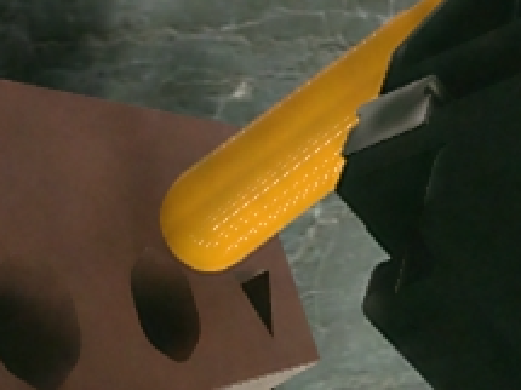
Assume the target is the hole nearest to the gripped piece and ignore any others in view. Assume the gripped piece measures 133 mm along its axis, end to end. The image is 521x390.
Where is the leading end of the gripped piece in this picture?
[174, 243]

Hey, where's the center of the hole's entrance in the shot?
[166, 303]

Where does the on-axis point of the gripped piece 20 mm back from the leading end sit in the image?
[277, 166]

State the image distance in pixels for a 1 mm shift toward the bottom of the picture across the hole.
6.5

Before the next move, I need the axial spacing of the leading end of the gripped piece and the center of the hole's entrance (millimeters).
4.9

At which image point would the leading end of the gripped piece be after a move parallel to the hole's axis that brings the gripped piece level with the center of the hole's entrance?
[148, 258]

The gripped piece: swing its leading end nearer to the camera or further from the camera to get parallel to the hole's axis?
Further

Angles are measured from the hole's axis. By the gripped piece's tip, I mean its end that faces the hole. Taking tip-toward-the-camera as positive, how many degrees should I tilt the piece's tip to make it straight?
-7 degrees

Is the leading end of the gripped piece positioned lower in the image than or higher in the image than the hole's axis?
Higher

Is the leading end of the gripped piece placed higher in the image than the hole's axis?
Yes

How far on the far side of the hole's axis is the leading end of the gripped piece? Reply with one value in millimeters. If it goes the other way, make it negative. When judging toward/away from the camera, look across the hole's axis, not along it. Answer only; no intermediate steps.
+0.1

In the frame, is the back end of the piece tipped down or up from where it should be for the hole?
up

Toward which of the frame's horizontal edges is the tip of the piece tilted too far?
Toward the bottom edge

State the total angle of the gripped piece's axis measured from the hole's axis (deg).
11
